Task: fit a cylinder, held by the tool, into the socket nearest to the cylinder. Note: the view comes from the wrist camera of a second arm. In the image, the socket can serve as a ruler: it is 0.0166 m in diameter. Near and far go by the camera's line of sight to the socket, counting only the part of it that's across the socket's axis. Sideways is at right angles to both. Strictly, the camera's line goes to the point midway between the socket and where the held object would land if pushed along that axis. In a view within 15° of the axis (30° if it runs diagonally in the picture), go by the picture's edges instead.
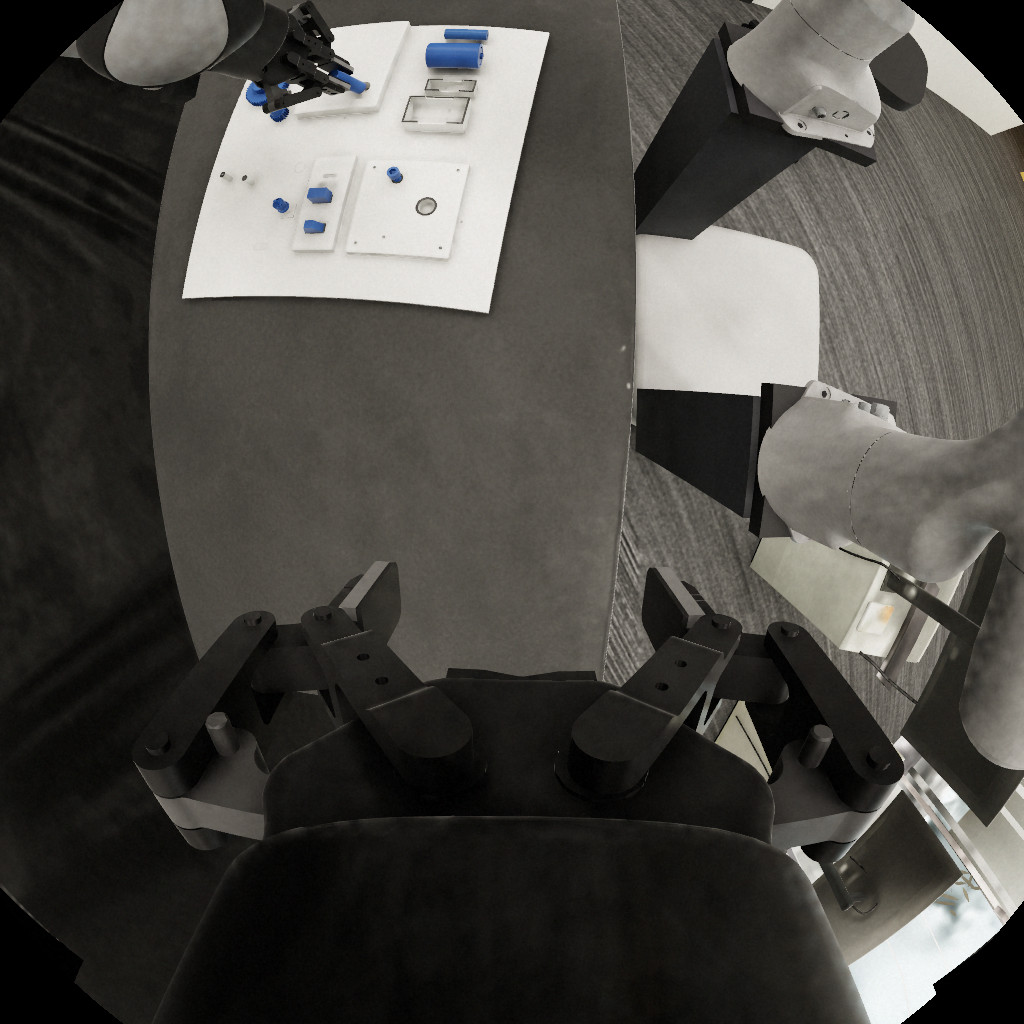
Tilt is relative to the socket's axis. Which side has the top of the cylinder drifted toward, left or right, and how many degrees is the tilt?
Left, 21°

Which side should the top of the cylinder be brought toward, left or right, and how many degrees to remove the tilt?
Right, 21°

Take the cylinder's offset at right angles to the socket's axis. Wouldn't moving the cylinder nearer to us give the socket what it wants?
No

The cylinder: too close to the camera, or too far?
Too close
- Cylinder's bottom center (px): (360, 88)
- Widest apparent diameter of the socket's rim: 15 px
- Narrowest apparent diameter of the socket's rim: 9 px
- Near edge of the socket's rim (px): (365, 91)
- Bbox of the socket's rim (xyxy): [356, 81, 370, 92]
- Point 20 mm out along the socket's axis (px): (357, 77)
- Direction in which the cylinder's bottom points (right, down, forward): [0.32, -0.45, 0.84]
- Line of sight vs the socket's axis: 44°
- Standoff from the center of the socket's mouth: 0.59 cm
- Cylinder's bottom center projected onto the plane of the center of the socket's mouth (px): (362, 90)
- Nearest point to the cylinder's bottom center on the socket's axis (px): (361, 84)
